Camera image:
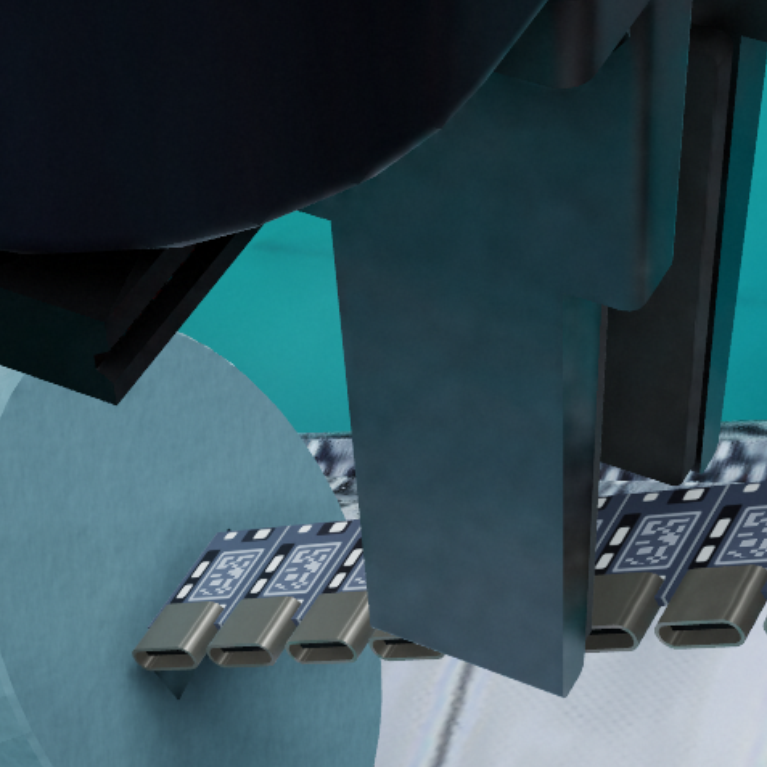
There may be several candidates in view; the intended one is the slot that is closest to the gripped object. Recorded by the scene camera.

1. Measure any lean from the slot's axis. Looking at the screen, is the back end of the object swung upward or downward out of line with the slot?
downward
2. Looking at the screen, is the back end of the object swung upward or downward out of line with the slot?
downward
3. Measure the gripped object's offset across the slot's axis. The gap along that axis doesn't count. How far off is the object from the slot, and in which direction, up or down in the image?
2 mm up
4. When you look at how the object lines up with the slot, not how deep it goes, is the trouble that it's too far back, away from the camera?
No
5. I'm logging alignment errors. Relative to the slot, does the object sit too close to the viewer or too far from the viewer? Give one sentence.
It sits too close to the viewer.
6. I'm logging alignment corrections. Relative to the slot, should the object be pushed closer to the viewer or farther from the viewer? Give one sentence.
It should be pushed farther from the viewer.
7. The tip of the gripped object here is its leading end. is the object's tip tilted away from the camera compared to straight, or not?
yes
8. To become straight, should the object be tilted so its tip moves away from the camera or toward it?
It should be tilted so its tip moves toward the camera.
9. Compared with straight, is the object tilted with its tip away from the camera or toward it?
It's tilted with its tip away from the camera.
